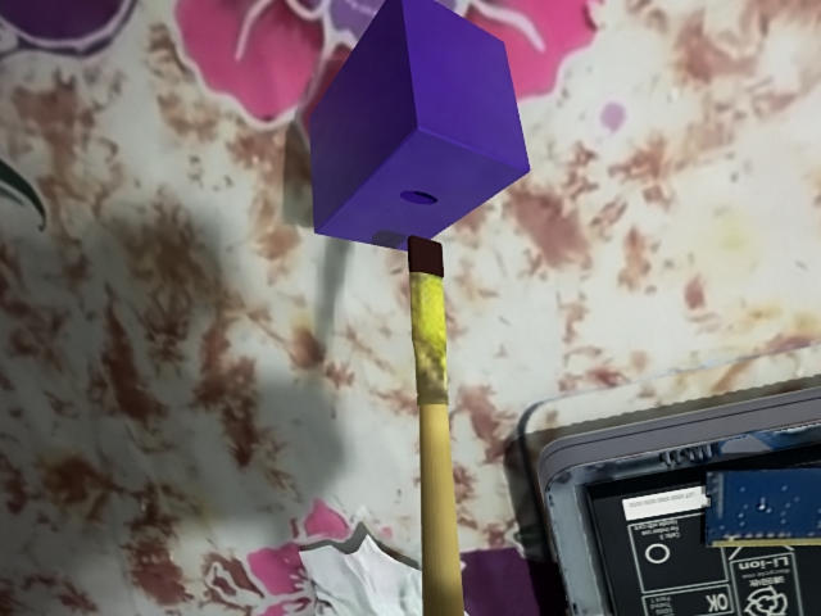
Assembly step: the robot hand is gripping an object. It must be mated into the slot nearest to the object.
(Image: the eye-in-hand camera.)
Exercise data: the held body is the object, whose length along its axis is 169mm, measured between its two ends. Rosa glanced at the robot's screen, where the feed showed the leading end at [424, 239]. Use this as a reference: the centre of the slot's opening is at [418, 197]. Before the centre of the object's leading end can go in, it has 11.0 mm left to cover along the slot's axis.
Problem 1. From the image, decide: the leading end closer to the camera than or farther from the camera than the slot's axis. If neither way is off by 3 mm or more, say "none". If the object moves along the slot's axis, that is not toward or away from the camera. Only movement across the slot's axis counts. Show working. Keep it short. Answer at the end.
Leading end at [424, 239], slot at [418, 197]
Gap along the axis ≈ 11.0 mm
Pushed straight in, it lands at [419, 201]
Its miss has a component of 3.2 px farther from the camera
Scale that way ≈ 2.0 px/mm
Offset = 3.2 / 2.0 = 1.6 mm
Final answer: none

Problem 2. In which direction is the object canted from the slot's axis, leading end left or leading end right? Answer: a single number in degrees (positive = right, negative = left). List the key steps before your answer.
Leading end at [424, 239]
50 mm back along its center line: [434, 448]
If it were straight, that would be at [449, 447]
The difference has a component of 15.0 px left
At about 4.58 px/mm, that's 15.0 / 4.58 = 3.3 mm
Its rear end leans asin(3.3 / 50) = 4° that way, so its leading end points right
Final answer: 4

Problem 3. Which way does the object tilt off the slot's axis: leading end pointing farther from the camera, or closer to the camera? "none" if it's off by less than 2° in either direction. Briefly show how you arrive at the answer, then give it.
If it were straight, the object would be seen about 65° from end-on
It's seen about 64° from end-on
Its rear end leans 65 - 64 = 1° closer to the camera, so its leading end points farther from the camera
Final answer: none
